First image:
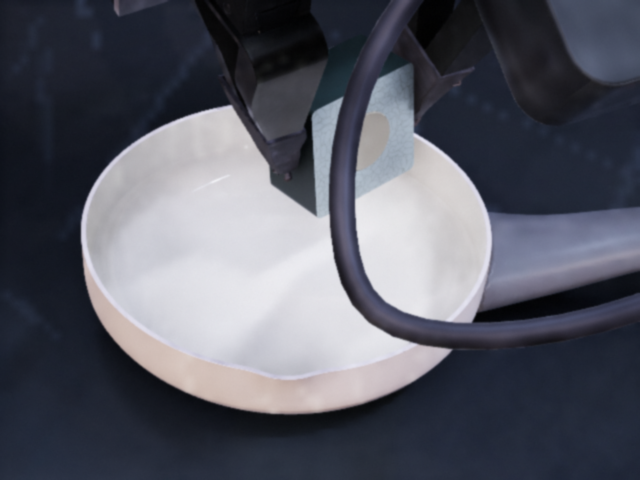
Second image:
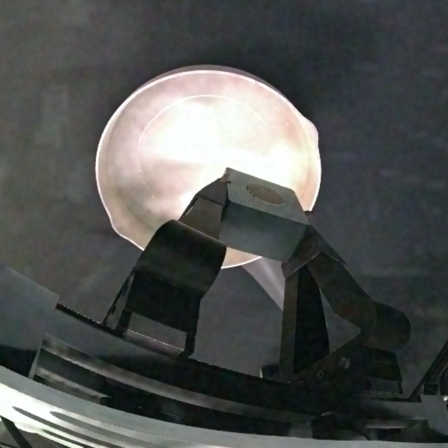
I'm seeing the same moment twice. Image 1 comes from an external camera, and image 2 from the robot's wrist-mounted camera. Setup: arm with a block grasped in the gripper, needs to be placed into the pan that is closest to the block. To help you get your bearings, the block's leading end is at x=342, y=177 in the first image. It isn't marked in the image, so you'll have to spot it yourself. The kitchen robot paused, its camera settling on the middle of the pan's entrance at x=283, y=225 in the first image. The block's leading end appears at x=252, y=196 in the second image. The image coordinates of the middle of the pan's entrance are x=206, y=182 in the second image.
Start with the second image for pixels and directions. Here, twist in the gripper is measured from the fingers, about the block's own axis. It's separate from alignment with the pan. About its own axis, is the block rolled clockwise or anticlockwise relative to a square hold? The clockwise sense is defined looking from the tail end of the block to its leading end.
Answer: anticlockwise
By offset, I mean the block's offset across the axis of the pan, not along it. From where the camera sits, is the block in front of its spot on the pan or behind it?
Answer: behind
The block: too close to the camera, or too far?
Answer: Too far
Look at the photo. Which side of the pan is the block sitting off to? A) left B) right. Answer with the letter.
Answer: B
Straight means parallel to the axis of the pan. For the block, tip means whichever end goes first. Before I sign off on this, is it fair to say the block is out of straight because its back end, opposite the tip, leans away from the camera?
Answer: No
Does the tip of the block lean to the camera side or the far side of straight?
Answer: It leans to the far side, by 6°.
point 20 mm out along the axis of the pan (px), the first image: x=286, y=169
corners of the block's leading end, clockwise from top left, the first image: x=270, y=187, x=366, y=137, x=413, y=167, x=317, y=220
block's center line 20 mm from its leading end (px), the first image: x=340, y=120
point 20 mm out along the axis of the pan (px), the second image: x=206, y=203
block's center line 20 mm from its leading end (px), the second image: x=257, y=215
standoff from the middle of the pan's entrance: 4.2 mm
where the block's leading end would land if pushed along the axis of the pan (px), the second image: x=251, y=192
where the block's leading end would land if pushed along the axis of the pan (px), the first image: x=341, y=188
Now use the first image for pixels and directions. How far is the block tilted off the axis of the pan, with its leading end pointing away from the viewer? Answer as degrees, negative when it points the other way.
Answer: -2
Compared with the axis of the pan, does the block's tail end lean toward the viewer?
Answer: no
